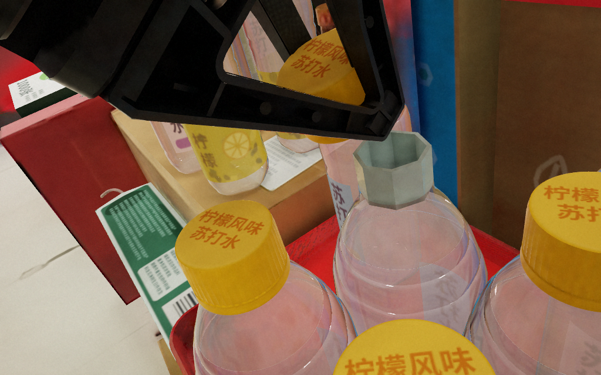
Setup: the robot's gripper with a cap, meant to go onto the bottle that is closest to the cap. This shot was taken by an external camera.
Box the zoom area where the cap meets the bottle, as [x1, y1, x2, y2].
[230, 10, 480, 260]
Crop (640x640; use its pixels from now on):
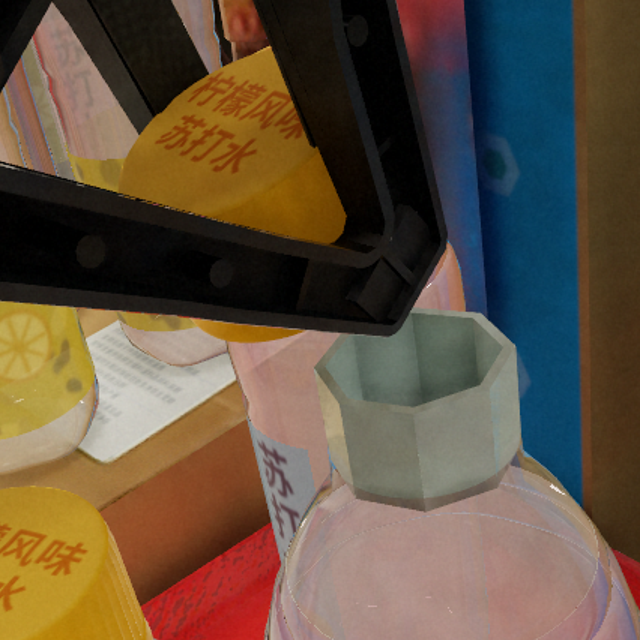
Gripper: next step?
Tilt the cap's top 14 degrees right and 11 degrees to the far side, pivoting on its leading end. Shift the cap 1.2 cm right. Then push it straight on.
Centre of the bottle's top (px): x=412, y=357
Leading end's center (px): x=296, y=247
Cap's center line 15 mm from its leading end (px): x=243, y=153
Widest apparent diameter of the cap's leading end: 260 px
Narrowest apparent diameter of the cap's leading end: 147 px
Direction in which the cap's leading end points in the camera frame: [0.47, 0.60, 0.65]
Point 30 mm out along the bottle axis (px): x=385, y=138
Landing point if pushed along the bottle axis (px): x=319, y=371
